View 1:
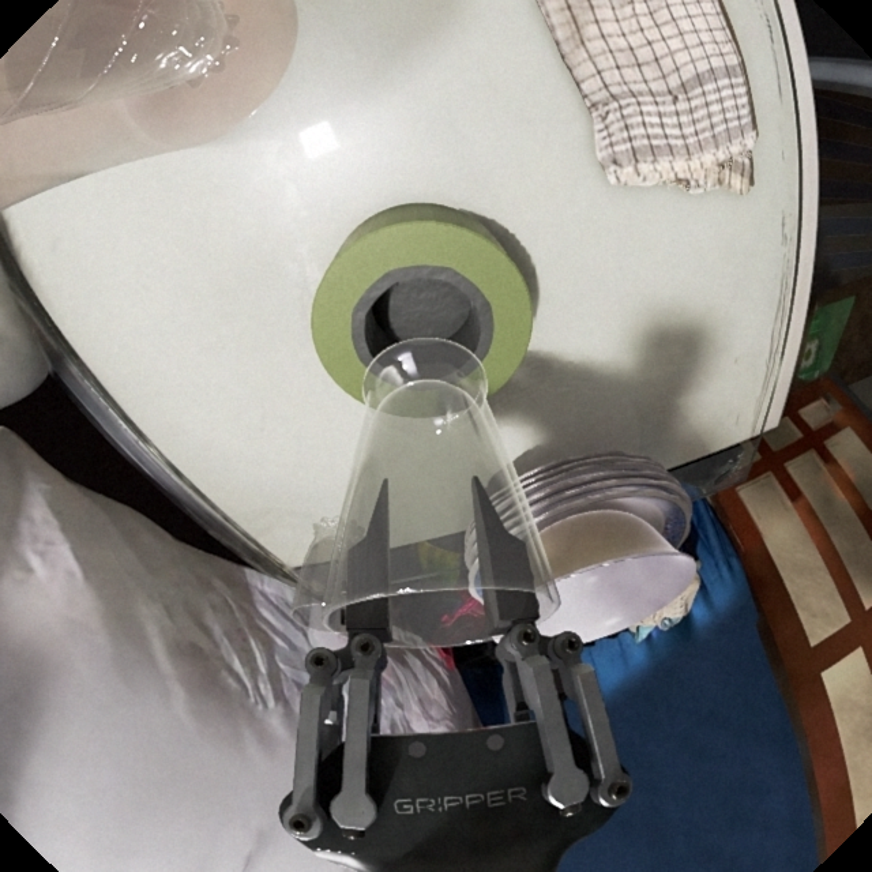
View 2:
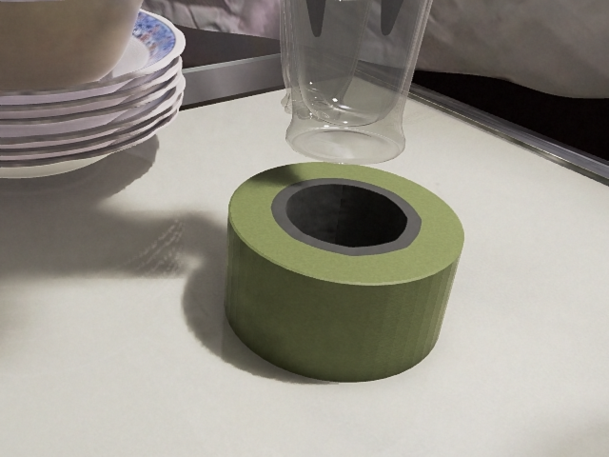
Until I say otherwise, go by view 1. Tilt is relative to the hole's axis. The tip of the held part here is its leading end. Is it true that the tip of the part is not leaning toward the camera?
No
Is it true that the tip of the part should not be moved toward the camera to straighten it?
Yes
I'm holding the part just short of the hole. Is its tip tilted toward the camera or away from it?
Toward the camera.
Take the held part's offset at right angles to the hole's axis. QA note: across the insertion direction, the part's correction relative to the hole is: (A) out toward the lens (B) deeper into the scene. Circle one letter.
A
